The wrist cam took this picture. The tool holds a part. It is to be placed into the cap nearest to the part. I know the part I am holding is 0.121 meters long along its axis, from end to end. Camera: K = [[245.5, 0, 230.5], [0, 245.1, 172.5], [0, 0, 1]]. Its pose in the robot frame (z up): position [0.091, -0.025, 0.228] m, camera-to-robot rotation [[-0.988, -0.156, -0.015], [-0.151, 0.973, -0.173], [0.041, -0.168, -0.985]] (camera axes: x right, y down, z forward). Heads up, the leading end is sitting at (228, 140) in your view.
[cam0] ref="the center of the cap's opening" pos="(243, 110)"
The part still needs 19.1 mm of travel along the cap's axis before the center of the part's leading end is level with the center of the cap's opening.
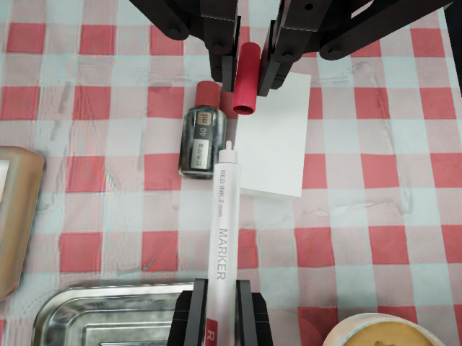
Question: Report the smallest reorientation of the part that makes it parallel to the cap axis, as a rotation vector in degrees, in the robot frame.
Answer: [-1, 0, -4]
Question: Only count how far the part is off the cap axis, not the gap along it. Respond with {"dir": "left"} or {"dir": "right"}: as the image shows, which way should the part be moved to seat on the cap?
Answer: {"dir": "right"}
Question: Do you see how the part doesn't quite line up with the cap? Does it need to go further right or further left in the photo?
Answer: It needs to go further right.
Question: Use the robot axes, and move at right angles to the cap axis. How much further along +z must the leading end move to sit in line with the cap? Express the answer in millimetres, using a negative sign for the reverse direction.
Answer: 0.0
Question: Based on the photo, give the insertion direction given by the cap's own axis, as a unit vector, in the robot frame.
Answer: [0.03, -1.00, 0.00]
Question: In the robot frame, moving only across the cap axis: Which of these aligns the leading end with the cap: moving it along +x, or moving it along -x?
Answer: -x
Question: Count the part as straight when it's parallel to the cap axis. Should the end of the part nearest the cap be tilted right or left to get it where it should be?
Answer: right
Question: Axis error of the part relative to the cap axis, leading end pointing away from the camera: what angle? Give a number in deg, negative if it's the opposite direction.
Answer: 1
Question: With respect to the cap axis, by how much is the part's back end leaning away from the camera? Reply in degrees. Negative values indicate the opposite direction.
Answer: -1
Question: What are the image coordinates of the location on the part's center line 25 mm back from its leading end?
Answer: (226, 184)
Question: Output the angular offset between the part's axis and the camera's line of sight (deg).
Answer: 72
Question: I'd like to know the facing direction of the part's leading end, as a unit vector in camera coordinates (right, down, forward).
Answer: [0.05, -0.98, 0.19]
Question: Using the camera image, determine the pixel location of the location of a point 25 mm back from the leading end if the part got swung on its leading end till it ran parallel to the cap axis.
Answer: (223, 183)
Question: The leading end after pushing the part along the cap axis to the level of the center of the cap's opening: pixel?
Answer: (233, 109)
